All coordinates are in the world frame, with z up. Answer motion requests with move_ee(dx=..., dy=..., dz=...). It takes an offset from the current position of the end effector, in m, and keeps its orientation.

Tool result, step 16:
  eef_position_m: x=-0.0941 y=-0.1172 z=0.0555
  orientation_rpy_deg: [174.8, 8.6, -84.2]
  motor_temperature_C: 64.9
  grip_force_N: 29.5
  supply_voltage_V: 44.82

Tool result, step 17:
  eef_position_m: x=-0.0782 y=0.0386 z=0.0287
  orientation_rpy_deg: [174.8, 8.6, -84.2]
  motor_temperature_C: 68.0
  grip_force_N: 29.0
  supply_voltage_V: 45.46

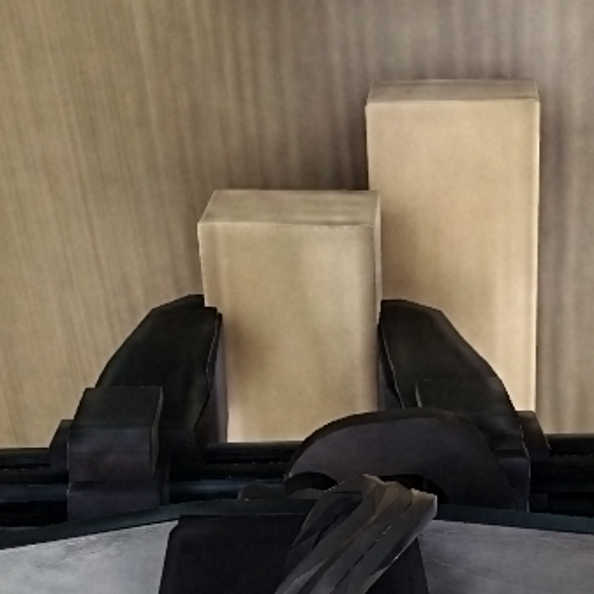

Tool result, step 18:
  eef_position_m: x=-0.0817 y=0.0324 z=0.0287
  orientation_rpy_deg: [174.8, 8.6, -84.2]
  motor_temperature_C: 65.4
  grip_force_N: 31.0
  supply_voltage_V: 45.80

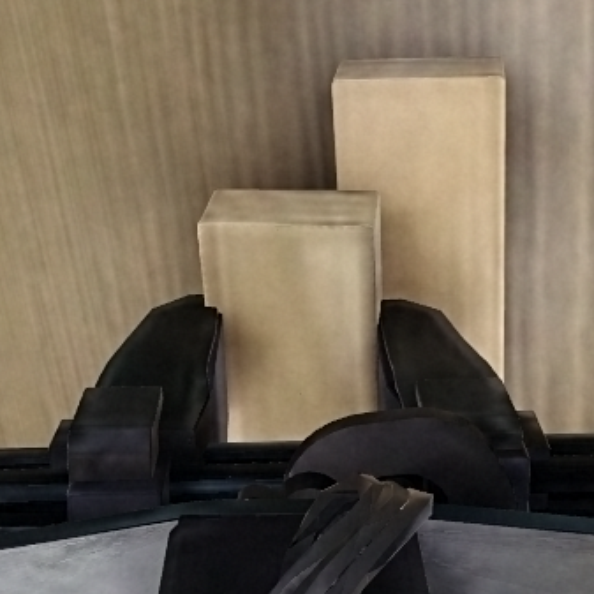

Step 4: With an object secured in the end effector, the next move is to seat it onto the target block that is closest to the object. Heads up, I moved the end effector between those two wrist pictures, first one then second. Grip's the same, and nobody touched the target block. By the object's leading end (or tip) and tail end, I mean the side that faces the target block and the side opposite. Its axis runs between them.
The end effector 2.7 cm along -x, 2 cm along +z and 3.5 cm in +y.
move_ee(dx=-0.0270, dy=0.0350, dz=0.0200)
